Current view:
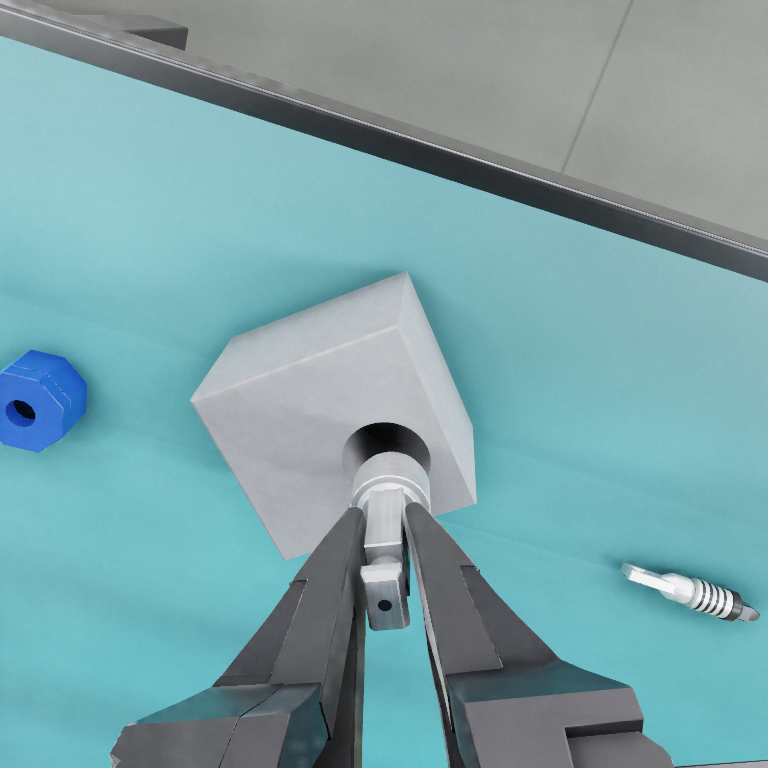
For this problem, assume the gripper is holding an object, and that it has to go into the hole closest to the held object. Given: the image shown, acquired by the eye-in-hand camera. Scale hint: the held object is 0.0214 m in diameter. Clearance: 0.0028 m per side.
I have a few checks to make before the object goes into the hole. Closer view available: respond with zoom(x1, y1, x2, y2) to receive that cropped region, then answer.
zoom(280, 340, 610, 670)
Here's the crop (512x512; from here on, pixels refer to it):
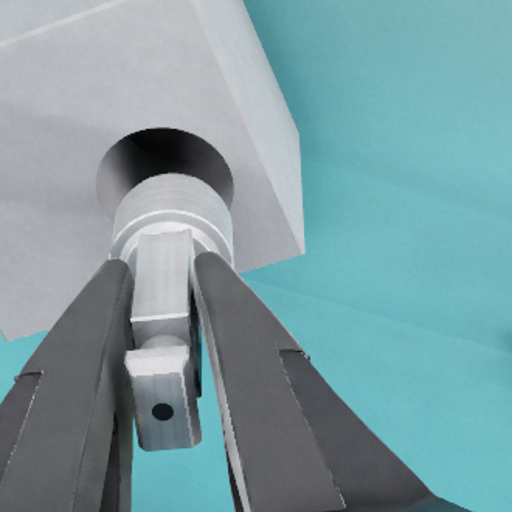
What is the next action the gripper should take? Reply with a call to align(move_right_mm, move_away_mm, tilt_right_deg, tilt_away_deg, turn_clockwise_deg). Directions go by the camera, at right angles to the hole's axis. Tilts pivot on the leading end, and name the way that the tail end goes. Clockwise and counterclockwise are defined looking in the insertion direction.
align(-2.5, 1.5, -2, 6, 0)
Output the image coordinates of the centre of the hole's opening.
[164, 188]
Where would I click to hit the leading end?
[173, 220]
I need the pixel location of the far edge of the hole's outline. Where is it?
[156, 245]
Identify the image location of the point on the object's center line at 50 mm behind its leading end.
[164, 385]
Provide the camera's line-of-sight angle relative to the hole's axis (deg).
32 degrees
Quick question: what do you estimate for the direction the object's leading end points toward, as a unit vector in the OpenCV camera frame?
[0.04, -0.35, 0.94]
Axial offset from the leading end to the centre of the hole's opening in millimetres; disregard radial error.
13.0 mm
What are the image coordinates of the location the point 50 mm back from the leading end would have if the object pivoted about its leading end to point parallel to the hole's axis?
[148, 413]
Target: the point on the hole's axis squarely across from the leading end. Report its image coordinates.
[158, 225]
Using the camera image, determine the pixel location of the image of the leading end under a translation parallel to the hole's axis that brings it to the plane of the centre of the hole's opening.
[178, 183]
